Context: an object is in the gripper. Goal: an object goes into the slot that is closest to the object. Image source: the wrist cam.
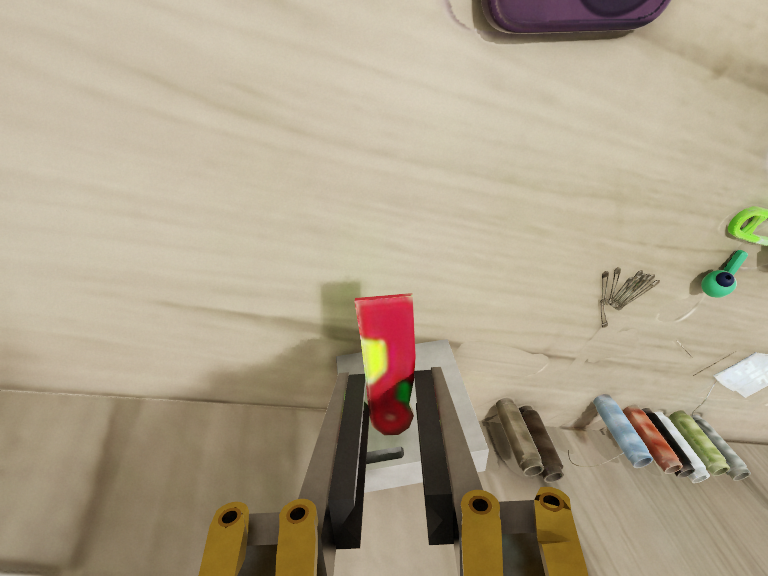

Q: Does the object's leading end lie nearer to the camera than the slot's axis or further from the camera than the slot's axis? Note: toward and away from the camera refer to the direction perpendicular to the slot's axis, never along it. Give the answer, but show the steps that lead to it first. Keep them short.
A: Leading end at (393, 433), slot at (382, 455)
Gap along the axis ≈ 24.2 mm
Pushed straight in, it lands at (395, 460)
Its miss has a component of 6.1 px nearer to the camera
Scale that way ≈ 1.85 px/mm
Offset = 6.1 / 1.85 = 3.3 mm
Answer: Nearer
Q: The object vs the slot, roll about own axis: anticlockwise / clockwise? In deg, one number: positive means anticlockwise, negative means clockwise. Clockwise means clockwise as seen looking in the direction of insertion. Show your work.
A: Across its leading end, its midline runs from (382, 434) to (403, 432)
Matched to the slot, that would run from (383, 434) to (403, 431)
So it's rolled about 2° clockwise
Answer: -2
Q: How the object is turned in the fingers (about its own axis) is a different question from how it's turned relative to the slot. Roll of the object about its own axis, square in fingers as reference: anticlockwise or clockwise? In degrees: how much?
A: 6° anticlockwise
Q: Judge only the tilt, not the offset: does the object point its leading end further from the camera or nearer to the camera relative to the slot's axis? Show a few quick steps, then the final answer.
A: If it were straight, the object would be seen about 32° from end-on
It's seen about 47° from end-on
Its rear end leans 47 - 32 = 15° further from the camera, so its leading end points nearer to the camera
Answer: Nearer
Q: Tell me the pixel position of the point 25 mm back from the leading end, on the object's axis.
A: (389, 390)
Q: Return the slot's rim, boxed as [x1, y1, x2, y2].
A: [361, 446, 403, 464]
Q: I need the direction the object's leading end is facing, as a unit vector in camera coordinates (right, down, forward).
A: [0.07, 0.91, 0.41]
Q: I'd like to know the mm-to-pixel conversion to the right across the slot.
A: 2.0
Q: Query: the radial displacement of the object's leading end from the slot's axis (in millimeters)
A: 7.0
